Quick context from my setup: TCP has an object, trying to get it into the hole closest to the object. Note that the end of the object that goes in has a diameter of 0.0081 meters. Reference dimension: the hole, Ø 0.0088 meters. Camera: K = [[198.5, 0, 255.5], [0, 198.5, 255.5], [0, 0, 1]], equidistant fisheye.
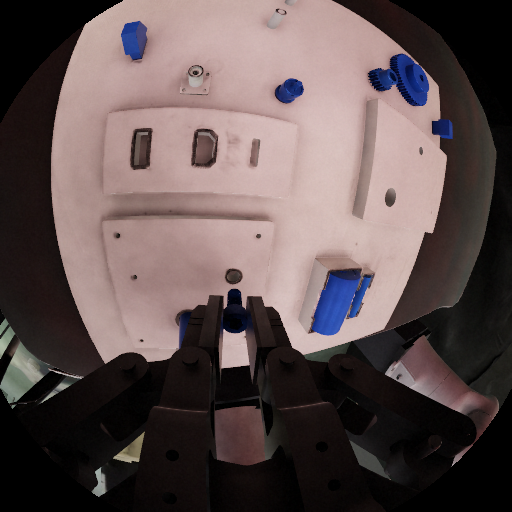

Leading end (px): (234, 294)
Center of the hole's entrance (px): (233, 276)
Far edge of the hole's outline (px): (235, 281)
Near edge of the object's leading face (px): (232, 288)
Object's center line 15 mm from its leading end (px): (234, 308)
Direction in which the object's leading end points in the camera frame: [-0.11, -0.34, 0.93]
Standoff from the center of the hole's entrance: 20.3 mm
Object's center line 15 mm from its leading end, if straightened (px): (239, 309)
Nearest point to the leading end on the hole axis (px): (239, 293)
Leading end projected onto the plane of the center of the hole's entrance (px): (229, 277)

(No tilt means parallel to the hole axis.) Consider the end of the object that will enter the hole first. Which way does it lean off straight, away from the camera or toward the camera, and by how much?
Away from the camera, 6.7°

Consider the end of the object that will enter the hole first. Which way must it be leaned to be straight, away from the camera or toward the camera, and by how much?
Toward the camera, 6.7°

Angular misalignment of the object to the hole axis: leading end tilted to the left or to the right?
Right

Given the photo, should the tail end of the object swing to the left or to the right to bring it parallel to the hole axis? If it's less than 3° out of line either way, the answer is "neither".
Right

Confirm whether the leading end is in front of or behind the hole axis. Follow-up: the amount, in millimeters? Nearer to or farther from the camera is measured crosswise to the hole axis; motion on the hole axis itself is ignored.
0.7 mm in front
